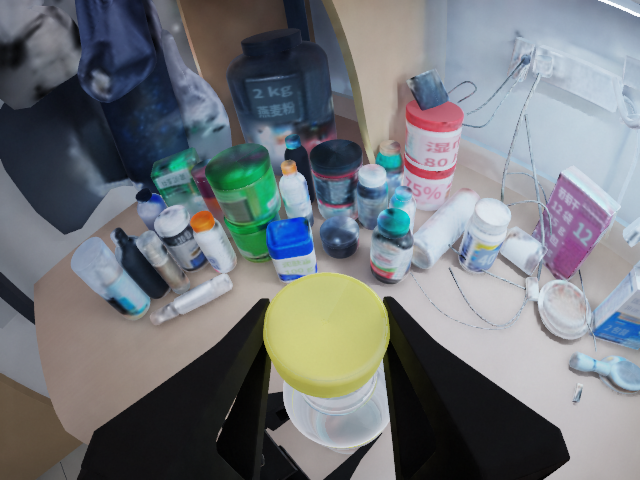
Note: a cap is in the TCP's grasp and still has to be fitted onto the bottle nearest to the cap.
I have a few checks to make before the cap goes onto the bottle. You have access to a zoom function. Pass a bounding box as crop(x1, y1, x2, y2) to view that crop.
crop(190, 250, 410, 470)
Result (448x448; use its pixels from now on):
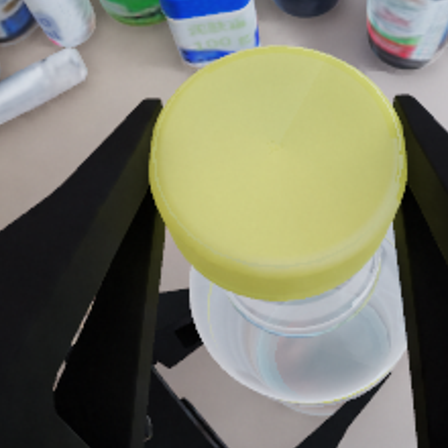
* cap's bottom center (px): [278, 190]
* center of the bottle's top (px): [290, 225]
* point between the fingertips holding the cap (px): [278, 122]
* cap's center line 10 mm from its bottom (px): [278, 168]
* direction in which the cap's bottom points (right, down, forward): [0.03, 0.66, 0.75]
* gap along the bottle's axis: 27.9 mm
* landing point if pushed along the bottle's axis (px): [292, 236]
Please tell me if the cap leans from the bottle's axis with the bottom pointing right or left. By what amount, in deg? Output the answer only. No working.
left, 6°
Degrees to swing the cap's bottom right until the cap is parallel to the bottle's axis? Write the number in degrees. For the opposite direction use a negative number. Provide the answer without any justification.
6
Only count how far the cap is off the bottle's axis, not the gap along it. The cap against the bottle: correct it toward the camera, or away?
away
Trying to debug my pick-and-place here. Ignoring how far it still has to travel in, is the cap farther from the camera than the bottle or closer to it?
Closer
